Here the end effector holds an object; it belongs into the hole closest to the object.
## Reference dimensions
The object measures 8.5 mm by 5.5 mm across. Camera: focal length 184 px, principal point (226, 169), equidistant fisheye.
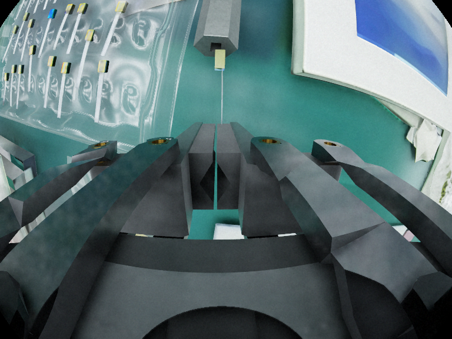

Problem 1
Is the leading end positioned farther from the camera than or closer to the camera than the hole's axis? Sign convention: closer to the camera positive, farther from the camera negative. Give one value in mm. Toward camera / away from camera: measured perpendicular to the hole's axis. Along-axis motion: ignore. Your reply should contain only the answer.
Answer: -1.4

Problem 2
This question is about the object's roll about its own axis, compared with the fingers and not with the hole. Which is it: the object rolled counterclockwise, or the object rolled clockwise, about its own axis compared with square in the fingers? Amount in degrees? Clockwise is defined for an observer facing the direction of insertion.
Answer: Unclear from this view: somewhere between 20° clockwise and 10° counterclockwise. A closer look or another angle would help.

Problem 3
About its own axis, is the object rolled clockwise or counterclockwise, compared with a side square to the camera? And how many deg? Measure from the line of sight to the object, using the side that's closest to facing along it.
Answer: Unclear from this view: probably between 25° clockwise and 4° counterclockwise. I'd look again from closer, or from another side.

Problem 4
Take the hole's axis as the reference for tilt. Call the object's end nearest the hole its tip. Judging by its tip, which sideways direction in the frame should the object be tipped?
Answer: Right

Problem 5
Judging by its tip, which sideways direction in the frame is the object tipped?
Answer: Left

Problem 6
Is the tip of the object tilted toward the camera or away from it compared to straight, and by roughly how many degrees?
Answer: Toward the camera, 19°

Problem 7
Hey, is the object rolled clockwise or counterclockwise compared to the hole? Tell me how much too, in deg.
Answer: Can't tell exactly from this view: probably between 25° clockwise and 4° counterclockwise. I'd look again from closer, or from another side.

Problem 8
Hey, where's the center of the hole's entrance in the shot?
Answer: (215, 47)

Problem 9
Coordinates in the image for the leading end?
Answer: (220, 50)

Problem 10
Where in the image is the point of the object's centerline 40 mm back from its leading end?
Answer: (218, 118)

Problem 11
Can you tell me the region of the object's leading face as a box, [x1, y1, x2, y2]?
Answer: [215, 48, 225, 52]

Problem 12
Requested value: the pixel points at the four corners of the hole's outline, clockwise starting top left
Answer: (209, 42), (221, 43), (220, 52), (209, 51)

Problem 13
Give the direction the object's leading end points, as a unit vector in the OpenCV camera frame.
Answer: [0.03, -0.93, -0.36]

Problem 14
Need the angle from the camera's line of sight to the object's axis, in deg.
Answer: 74°

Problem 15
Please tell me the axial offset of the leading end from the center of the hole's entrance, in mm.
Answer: 1.3 mm

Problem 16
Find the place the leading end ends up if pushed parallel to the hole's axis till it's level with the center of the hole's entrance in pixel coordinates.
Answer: (220, 49)
